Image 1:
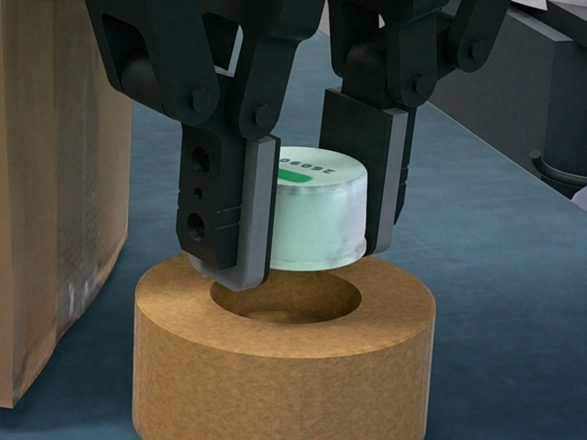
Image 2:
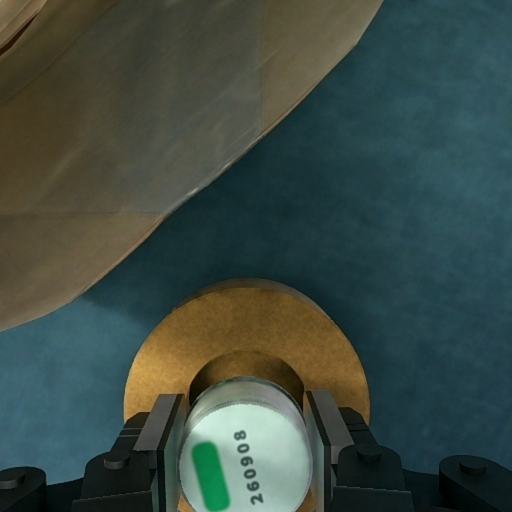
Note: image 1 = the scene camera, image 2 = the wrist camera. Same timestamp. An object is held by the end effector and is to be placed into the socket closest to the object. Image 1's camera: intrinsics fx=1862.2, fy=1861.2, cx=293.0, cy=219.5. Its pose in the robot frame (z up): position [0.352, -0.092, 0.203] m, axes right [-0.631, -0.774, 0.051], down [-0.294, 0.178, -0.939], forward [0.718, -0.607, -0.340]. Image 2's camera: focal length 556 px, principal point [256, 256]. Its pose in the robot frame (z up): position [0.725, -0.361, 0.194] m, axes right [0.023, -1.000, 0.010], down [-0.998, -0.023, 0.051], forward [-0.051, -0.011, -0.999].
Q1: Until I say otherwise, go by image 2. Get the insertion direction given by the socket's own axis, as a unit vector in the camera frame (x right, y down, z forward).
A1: [-0.01, -0.05, 1.00]

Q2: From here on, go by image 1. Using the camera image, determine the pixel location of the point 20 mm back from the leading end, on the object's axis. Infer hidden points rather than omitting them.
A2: [298, 166]

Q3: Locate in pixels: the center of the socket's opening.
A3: [285, 293]

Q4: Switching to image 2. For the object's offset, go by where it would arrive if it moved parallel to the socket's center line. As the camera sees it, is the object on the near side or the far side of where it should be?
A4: the far side

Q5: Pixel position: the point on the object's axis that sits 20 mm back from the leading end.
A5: [244, 468]

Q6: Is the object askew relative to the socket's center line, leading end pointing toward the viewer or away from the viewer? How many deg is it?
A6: Away, 1°

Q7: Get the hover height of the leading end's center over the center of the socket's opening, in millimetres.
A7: 13.2 mm

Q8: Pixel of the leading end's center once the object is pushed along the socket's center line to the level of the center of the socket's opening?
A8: [245, 420]

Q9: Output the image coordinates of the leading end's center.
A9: [245, 437]

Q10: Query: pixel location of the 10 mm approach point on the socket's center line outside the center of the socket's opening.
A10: [246, 422]

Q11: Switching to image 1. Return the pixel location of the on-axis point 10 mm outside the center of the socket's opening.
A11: [287, 255]

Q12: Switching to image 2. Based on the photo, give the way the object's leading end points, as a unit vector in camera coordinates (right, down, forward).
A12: [-0.01, -0.04, 1.00]

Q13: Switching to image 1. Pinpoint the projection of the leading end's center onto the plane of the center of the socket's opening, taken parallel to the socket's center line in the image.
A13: [292, 298]

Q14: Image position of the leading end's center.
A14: [295, 246]

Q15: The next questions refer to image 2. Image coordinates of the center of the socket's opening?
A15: [246, 410]
